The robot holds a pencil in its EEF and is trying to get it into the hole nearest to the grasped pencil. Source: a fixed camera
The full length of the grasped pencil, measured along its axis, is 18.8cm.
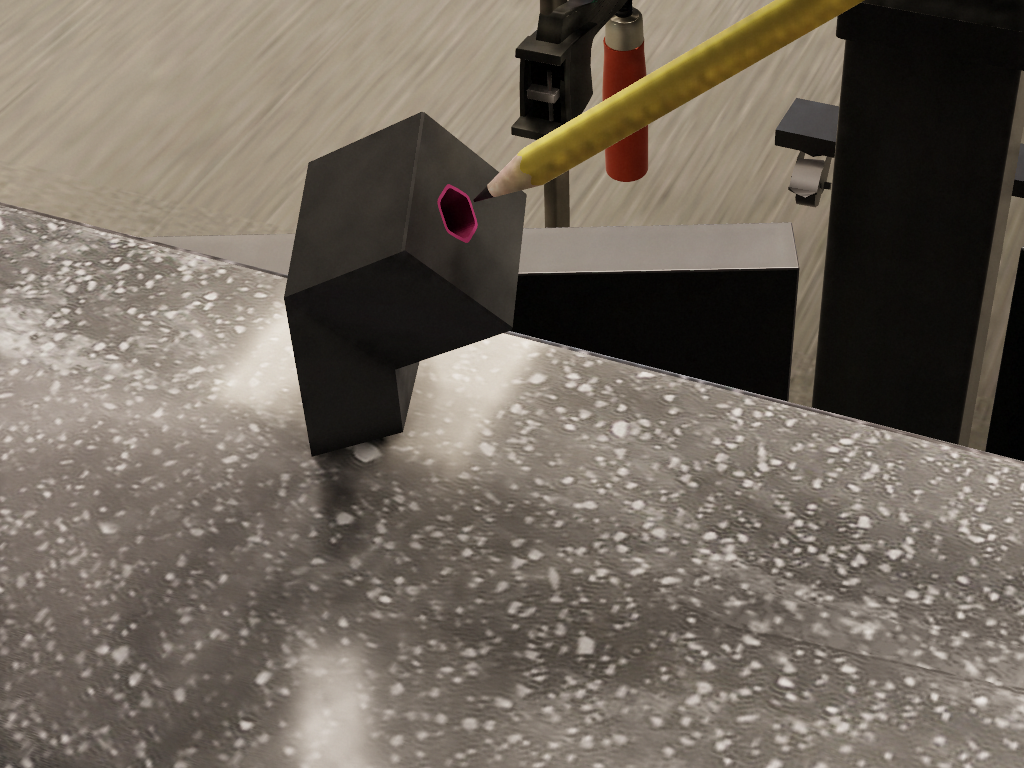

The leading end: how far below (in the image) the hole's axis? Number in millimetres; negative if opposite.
-1.0
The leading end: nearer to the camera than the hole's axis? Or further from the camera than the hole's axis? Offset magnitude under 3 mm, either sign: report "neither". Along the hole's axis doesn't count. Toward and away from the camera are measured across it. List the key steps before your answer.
Leading end at [474, 200], hole at [457, 213]
Gap along the axis ≈ 2.7 mm
Pushed straight in, it lands at [462, 205]
Its miss has a component of 7.3 px further from the camera
Scale that way ≈ 3.28 px/mm
Offset = 7.3 / 3.28 = 2.2 mm
Answer: neither
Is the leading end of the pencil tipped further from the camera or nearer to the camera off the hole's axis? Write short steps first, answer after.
If it were straight, the pencil would be seen about 55° from end-on
It's seen about 66° from end-on
Its tail end leans 66 - 55 = 11° further from the camera, so its leading end points nearer to the camera
Answer: Nearer
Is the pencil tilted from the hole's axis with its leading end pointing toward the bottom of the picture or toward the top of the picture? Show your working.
Leading end at [474, 200]
50 mm back along its center line: [715, 60]
If it were straight, that would be at [712, 105]
The difference has a component of 41.2 px toward the top of the picture
At about 6.22 px/mm, that's 41.2 / 6.22 = 6.6 mm
Its tail end leans asin(6.6 / 50) = 8° that way, so its leading end points toward the bottom of the picture
Answer: Down
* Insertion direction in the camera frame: [-0.77, 0.24, 0.58]
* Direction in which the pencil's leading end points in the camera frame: [-0.80, 0.41, 0.43]
